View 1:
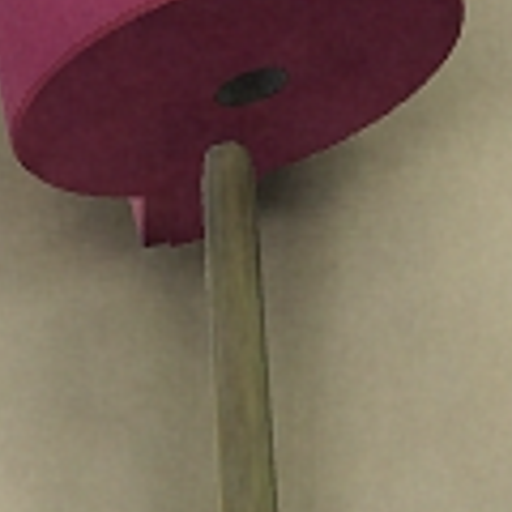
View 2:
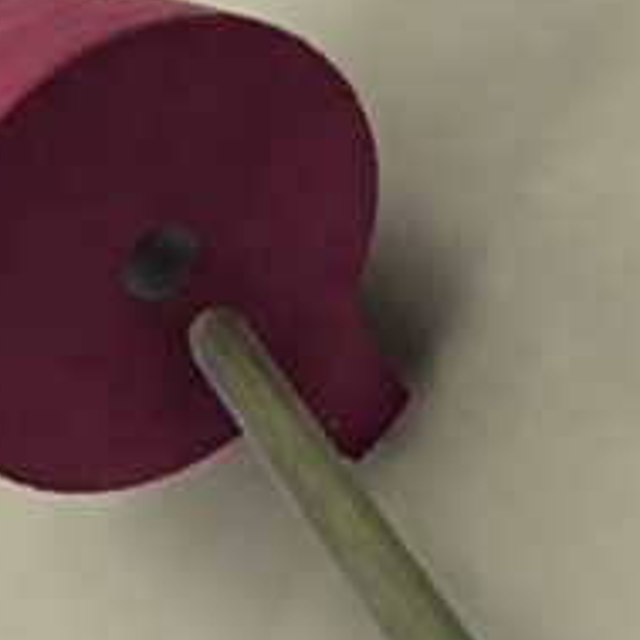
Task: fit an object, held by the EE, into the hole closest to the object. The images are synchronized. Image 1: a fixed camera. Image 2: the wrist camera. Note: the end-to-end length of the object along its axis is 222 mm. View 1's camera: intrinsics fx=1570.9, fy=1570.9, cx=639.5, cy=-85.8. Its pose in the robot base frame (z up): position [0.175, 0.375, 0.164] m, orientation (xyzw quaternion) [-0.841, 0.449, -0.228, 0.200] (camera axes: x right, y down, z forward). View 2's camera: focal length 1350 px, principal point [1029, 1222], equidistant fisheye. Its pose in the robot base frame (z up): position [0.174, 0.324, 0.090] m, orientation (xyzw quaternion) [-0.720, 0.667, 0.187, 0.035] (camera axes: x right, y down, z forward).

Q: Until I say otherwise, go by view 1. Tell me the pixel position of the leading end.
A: [226, 147]

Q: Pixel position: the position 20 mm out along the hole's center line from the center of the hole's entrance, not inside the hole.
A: [321, 290]

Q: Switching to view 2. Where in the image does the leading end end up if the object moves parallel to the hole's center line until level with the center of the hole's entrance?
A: [196, 315]

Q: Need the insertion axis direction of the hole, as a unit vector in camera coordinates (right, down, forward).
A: [-0.75, -0.66, 0.11]

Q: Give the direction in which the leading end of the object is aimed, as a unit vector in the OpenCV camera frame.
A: [-0.61, -0.79, -0.02]

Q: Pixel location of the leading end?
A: [208, 323]

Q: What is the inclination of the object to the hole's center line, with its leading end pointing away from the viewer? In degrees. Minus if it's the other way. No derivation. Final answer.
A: -6

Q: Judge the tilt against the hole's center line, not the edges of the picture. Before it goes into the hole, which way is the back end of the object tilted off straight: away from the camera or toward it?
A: The back end is tilted 6° away from the camera.

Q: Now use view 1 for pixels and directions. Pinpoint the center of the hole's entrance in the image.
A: [252, 87]

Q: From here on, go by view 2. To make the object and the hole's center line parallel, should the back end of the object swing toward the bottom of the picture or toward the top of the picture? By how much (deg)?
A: up, 12°

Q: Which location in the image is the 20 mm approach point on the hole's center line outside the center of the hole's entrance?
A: [268, 332]

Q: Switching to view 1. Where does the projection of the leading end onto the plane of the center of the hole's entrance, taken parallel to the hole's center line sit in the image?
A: [219, 124]

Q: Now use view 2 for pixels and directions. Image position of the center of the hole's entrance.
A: [159, 262]

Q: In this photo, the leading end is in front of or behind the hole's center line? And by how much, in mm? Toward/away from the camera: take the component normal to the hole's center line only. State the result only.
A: behind, 6.3 mm

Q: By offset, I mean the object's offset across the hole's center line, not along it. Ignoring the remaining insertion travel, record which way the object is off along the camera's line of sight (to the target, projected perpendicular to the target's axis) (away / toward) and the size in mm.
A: Away, 6.3 mm

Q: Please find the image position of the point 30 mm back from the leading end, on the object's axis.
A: [357, 539]
